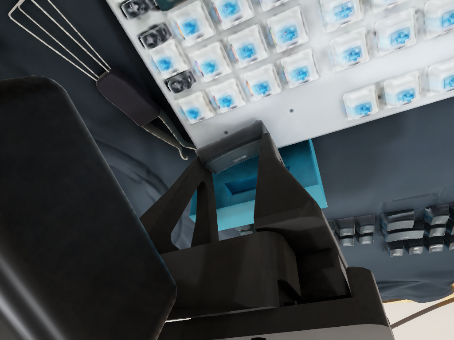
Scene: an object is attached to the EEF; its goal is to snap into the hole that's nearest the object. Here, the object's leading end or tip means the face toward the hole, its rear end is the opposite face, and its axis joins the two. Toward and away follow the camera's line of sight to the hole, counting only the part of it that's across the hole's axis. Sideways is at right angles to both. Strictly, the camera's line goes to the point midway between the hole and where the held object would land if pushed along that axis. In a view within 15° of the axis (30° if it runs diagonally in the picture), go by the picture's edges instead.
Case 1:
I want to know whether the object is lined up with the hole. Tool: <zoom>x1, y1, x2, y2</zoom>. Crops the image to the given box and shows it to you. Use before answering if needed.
<zoom>180, 90, 310, 220</zoom>
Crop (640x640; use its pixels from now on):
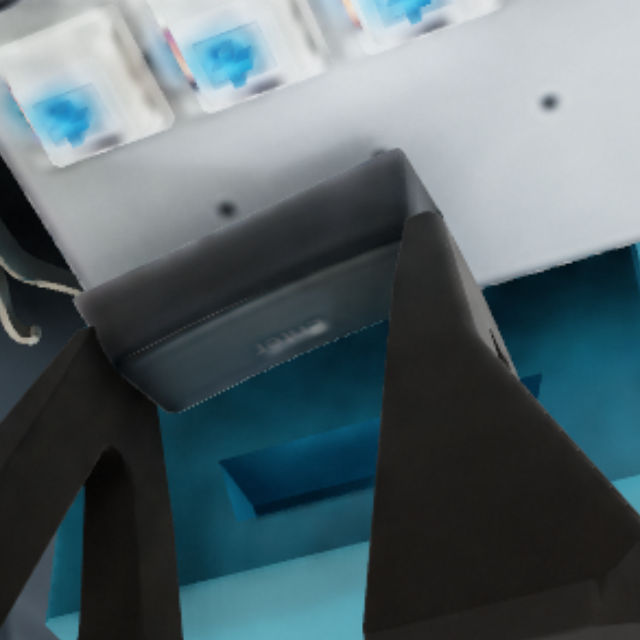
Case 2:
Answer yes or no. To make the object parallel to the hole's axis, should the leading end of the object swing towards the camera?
yes
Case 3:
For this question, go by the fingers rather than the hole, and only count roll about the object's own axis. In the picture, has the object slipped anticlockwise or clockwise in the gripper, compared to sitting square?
anticlockwise
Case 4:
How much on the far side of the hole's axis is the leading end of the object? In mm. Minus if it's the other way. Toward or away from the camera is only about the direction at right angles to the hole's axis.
6
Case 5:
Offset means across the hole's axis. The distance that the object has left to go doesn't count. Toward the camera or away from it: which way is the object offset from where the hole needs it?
Away
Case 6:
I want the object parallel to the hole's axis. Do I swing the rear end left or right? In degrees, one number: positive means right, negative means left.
5.1
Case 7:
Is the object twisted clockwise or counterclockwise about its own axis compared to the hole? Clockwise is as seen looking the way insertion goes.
counterclockwise
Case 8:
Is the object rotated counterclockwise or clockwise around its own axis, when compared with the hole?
counterclockwise
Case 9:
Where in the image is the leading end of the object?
[302, 334]
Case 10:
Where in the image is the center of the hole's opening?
[376, 451]
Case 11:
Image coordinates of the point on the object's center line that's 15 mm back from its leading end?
[248, 270]
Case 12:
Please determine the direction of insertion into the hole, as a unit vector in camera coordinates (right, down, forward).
[0.42, 0.61, 0.67]
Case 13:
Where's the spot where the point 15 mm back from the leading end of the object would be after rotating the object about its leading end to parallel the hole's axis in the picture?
[250, 250]
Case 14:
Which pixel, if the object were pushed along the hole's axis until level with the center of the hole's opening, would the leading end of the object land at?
[357, 423]
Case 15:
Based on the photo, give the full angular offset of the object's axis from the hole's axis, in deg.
11.0°
